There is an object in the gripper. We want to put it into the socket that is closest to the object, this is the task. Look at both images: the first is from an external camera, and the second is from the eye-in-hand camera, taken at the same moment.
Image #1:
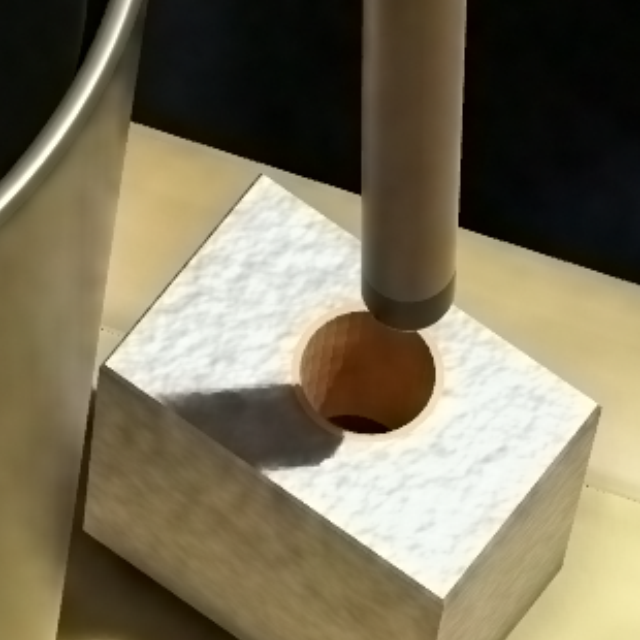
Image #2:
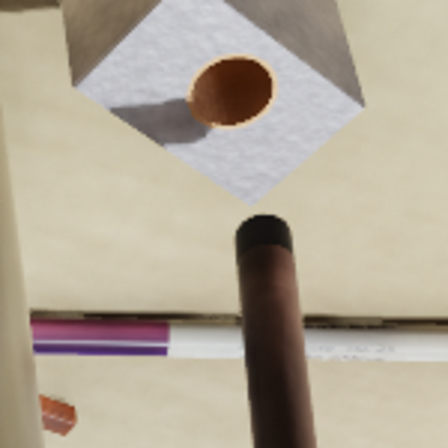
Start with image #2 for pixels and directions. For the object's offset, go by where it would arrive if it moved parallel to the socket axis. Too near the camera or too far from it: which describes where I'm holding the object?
Too far from it.
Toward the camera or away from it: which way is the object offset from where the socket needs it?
Away
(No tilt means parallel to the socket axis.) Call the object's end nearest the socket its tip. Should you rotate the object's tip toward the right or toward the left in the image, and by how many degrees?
Toward the left, 4°
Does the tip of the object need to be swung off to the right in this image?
No.
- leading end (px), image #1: (408, 293)
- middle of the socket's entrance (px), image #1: (367, 372)
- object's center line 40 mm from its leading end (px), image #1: (412, 76)
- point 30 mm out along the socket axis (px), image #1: (395, 218)
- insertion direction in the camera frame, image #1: [-0.08, 0.38, 0.92]
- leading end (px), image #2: (262, 231)
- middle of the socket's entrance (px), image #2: (232, 92)
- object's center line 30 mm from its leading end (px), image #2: (279, 395)
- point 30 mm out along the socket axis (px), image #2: (262, 235)
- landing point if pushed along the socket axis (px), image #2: (237, 116)
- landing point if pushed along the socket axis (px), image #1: (384, 416)
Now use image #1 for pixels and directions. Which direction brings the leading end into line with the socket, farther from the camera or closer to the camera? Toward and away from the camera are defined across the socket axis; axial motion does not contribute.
farther
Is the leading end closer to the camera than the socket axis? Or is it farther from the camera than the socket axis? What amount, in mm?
closer, 4 mm
